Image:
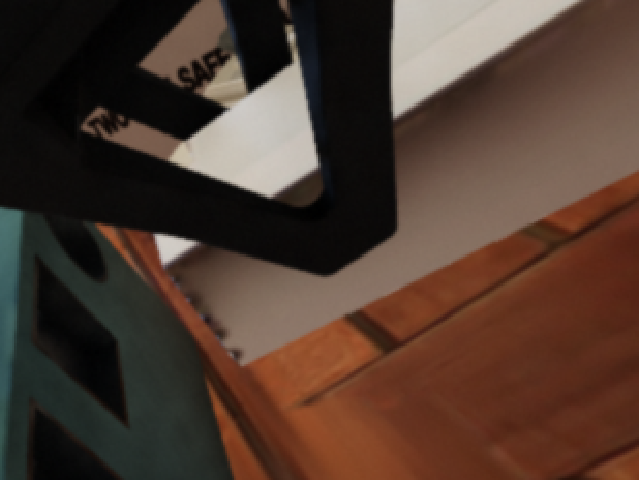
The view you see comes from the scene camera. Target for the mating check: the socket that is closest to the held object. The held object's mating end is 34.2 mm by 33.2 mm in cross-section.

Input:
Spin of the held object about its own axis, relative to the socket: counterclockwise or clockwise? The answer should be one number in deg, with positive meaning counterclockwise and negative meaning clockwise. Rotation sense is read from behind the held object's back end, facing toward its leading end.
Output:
0

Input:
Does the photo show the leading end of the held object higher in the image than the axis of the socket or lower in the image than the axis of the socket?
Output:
lower

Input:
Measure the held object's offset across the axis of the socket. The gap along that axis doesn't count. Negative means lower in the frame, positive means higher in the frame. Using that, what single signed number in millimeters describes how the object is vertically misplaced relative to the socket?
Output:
-1.3 mm
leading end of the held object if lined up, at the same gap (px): (184, 277)

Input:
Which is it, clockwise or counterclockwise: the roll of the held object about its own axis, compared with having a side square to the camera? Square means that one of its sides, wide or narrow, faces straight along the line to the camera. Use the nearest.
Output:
counterclockwise

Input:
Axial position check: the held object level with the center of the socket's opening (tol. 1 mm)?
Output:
no
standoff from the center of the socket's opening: 30.3 mm
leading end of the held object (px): (188, 281)
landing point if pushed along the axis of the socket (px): (85, 343)
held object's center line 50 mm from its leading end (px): (417, 147)
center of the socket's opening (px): (80, 339)
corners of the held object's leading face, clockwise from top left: (140, 198), (211, 288), (240, 371), (158, 273)
